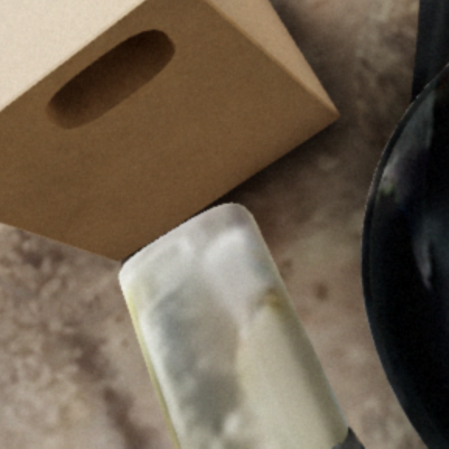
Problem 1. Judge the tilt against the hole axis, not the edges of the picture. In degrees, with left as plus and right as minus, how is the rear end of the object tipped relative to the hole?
+2°
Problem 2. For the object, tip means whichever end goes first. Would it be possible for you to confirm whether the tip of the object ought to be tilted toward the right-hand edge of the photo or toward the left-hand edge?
It ought to be tilted toward the left-hand edge.
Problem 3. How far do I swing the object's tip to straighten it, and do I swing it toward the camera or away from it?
6°, toward the camera
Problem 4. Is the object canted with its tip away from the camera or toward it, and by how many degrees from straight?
Tip away from the camera, 6°
